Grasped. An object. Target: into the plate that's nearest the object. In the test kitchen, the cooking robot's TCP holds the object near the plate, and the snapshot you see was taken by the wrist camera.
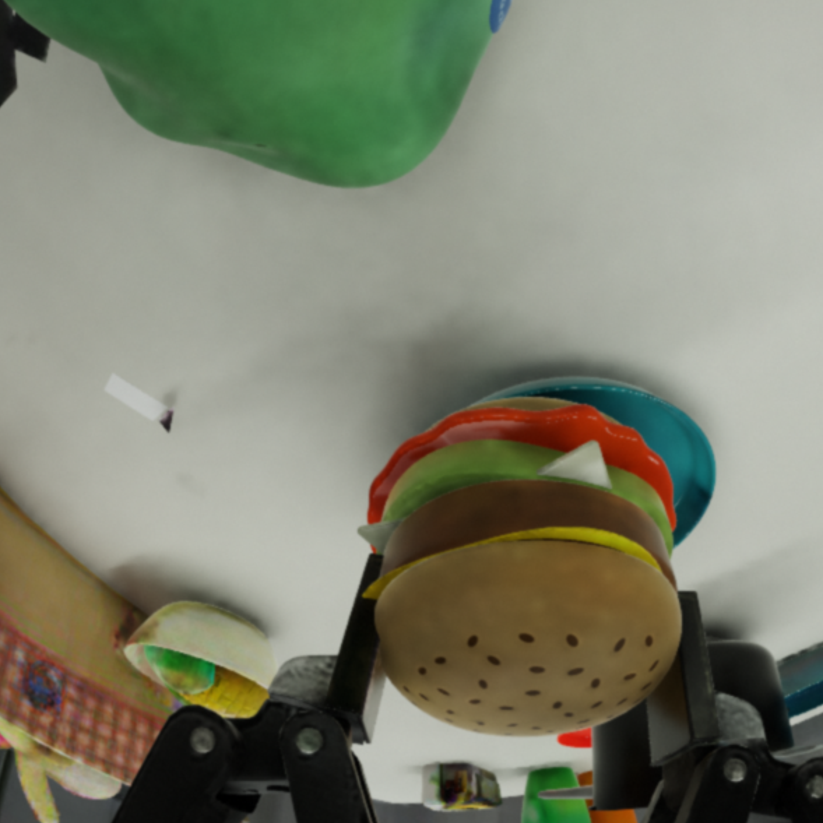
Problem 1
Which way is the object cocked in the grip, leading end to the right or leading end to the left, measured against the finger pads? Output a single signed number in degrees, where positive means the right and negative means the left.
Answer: -3

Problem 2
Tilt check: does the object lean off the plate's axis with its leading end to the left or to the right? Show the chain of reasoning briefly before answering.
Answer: Leading end at (525,498)
50 mm back along its center line: (532,664)
If it were straight, that would be at (543,670)
The difference has a component of 9.4 px to the left
At about 4.79 px/mm, that's 9.4 / 4.79 = 2.0 mm
Its tail end leans asin(2.0 / 50) = 2° that way, so its leading end points to the right
Answer: right

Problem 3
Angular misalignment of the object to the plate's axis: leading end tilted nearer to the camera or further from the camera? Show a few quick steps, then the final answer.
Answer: Leading end at (525,498)
50 mm back along its center line: (532,664)
If it were straight, that would be at (543,670)
The difference has a component of 6.1 px nearer to the camera
At about 1.7 px/mm, that's 6.1 / 1.7 = 3.6 mm
Its tail end leans asin(3.6 / 50) = 4° that way, so its leading end points further from the camera
Answer: further

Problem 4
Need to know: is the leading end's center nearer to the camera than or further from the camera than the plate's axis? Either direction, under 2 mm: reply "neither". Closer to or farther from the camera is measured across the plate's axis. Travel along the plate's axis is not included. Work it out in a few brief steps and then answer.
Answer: Leading end at (525,498), plate at (562,515)
Gap along the axis ≈ 7.4 mm
Pushed straight in, it lands at (523,478)
Its miss has a component of 41.2 px nearer to the camera
Scale that way ≈ 2.19 px/mm
Offset = 41.2 / 2.19 = 18.8 mm
Answer: nearer
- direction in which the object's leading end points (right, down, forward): [-0.01, -0.53, 0.85]
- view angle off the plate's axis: 52 degrees
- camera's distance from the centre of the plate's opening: 15.9 cm
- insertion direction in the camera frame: [-0.06, -0.58, 0.81]
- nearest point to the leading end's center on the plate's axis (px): (565,534)
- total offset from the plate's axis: 21.3 mm
